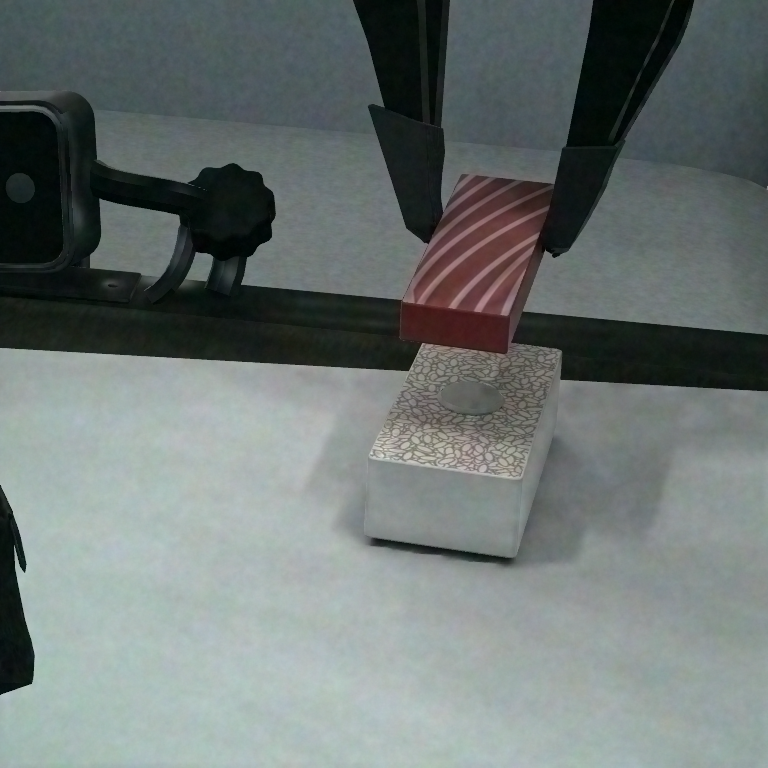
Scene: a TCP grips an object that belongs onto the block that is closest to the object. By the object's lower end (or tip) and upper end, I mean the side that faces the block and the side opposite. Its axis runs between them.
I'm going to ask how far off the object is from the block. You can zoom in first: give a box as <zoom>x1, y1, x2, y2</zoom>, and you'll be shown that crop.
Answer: <zoom>290, 180, 600, 490</zoom>
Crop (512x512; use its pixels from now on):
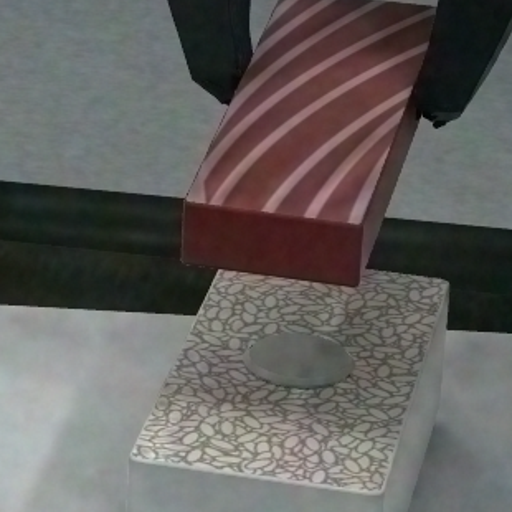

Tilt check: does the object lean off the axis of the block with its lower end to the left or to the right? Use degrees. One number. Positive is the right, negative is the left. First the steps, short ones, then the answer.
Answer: Lower end at [315, 162]
10 mm back along its center line: [319, 98]
If it were straight, that would be at [320, 97]
The difference has a component of 0.9 px to the left
At about 7.1 px/mm, that's 0.9 / 7.1 = 0.1 mm
Its upper end leans asin(0.1 / 10) = 1° that way, so its lower end points to the right
Answer: 1

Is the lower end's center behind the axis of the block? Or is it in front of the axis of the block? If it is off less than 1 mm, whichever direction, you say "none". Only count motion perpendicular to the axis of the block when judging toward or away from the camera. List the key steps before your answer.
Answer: Lower end at [315, 162], block at [299, 355]
Gap along the axis ≈ 25.9 mm
Pushed straight on, it lands at [304, 326]
Its miss has a component of 29.2 px away from the viewer
Scale that way ≈ 3.03 px/mm
Offset = 29.2 / 3.03 = 9.6 mm
Answer: Behind

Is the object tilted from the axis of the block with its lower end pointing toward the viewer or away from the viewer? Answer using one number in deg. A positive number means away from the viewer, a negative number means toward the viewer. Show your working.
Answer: If it were straight, the object would be seen about 66° from end-on
It's seen about 65° from end-on
Its upper end leans 66 - 65 = 1° toward the viewer, so its lower end points away from the viewer
Answer: 1

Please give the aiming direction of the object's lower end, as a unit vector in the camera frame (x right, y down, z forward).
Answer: [-0.04, 0.89, 0.46]
